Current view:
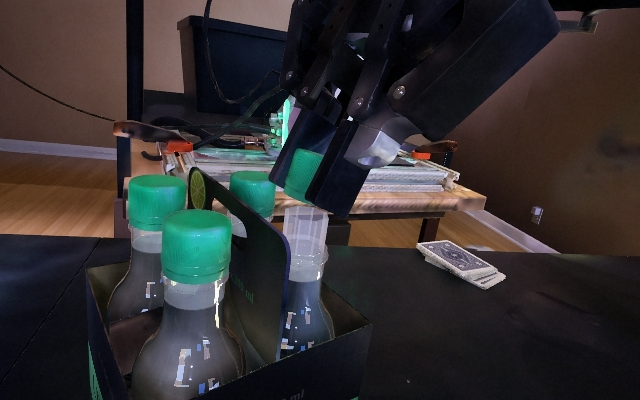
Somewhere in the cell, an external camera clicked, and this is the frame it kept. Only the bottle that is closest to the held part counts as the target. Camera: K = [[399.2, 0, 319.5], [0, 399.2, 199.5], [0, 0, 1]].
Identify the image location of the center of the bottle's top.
(306, 213)
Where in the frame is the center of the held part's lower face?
(309, 199)
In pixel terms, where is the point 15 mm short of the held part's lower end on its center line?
(319, 168)
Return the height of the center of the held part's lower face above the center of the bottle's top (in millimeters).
7 mm
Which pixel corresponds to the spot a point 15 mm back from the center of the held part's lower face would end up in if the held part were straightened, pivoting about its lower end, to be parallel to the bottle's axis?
(314, 167)
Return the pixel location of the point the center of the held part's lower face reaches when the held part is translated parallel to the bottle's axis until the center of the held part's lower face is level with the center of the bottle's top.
(307, 213)
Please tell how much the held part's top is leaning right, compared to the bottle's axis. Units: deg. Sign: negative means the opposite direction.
9.5
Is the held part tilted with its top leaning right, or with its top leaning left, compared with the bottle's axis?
Right
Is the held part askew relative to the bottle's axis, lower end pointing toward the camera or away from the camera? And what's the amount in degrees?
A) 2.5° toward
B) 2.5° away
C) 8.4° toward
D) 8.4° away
C
